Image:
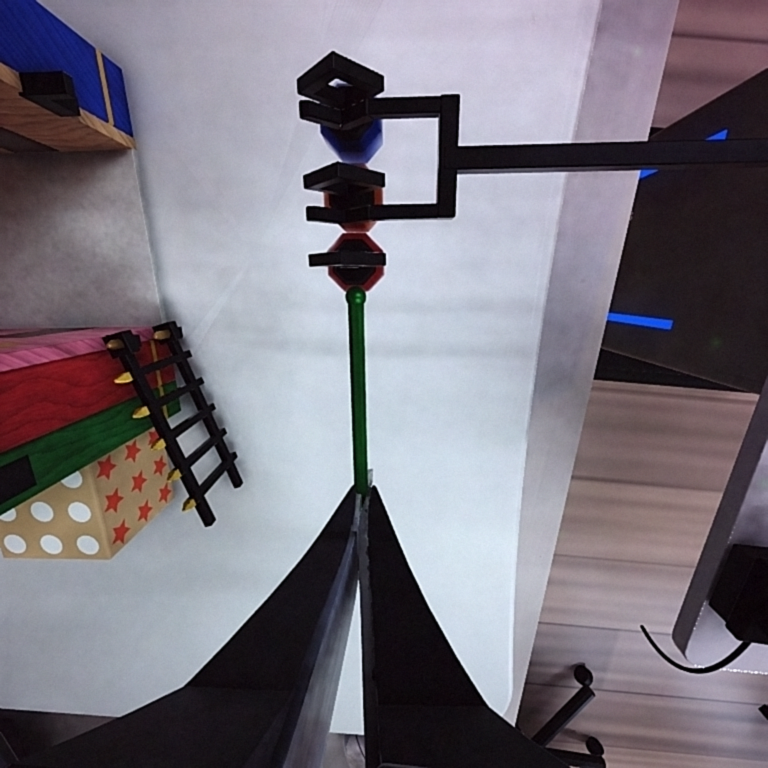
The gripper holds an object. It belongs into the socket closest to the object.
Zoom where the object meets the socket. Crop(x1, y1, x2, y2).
crop(220, 140, 490, 410)
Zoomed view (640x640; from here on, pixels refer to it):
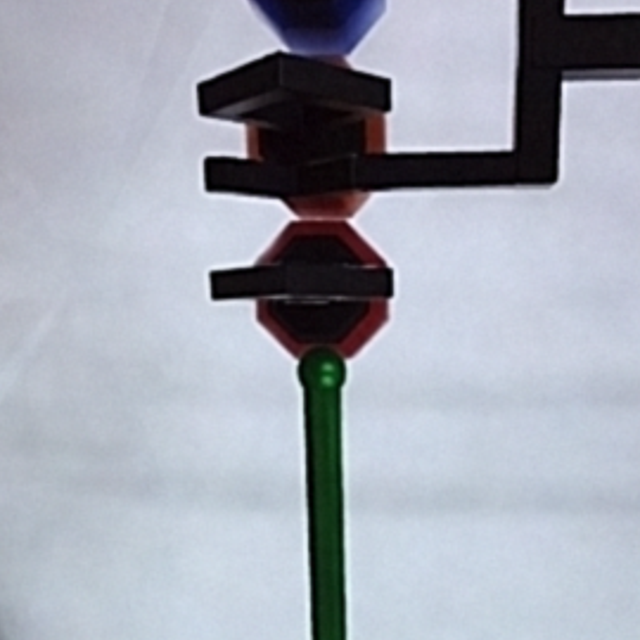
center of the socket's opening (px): (295, 114)
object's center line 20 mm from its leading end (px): (326, 530)
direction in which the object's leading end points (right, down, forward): [-0.01, -0.96, -0.28]
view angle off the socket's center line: 78°
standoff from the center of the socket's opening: 22 mm
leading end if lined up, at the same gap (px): (304, 346)
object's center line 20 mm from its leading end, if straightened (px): (327, 530)
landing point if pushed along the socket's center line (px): (313, 115)
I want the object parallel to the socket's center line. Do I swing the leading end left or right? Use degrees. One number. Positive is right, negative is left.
0
